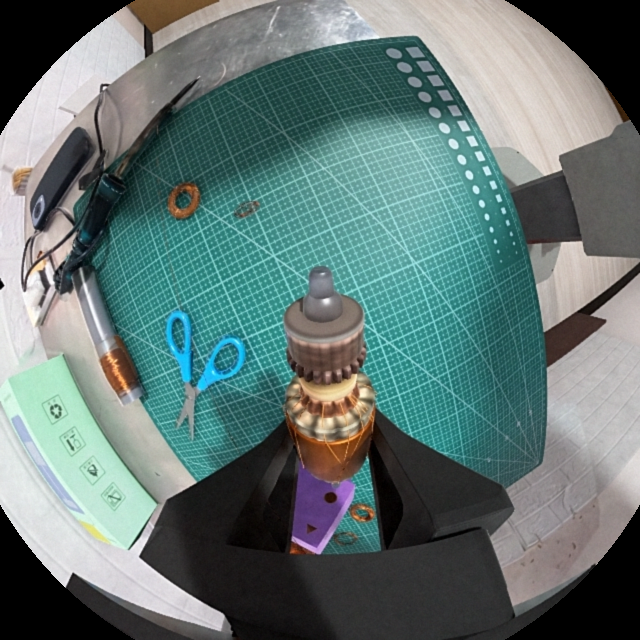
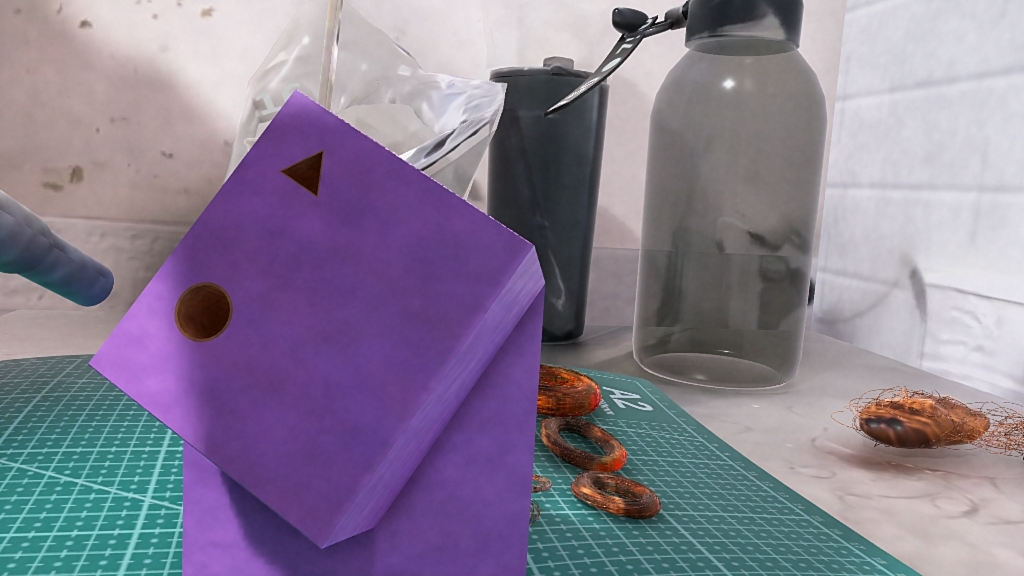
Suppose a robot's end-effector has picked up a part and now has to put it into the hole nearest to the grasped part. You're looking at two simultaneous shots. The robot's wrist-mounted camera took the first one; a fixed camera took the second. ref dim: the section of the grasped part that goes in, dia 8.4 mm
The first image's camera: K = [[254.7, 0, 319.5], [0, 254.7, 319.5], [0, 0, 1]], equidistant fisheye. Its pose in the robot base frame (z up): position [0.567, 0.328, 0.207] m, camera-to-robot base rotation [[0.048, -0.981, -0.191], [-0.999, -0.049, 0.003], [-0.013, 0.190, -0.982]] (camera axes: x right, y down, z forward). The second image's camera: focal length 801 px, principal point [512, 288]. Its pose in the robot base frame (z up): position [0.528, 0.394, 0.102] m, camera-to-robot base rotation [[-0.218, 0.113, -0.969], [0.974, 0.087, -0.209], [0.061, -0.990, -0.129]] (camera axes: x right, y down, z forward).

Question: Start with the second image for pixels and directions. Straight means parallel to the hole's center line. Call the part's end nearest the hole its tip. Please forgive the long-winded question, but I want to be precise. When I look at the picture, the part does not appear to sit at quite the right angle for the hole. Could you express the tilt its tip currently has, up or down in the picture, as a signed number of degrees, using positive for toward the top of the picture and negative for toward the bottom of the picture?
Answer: -8°
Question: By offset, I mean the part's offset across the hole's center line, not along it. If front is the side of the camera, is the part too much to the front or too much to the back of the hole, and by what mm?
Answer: Too much to the back, 3.9 mm.
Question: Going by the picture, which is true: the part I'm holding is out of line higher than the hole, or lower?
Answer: lower
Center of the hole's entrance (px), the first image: [330, 497]
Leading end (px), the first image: [335, 484]
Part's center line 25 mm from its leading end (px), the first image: [335, 473]
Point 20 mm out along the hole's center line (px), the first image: [330, 487]
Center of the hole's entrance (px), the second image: [203, 311]
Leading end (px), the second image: [95, 287]
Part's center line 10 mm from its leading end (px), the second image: [52, 262]
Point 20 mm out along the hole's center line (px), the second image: [138, 290]
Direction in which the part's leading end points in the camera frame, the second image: [0.06, 0.32, 0.95]
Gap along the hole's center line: 23.9 mm
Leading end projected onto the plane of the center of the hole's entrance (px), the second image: [180, 313]
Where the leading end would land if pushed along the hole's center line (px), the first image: [336, 496]
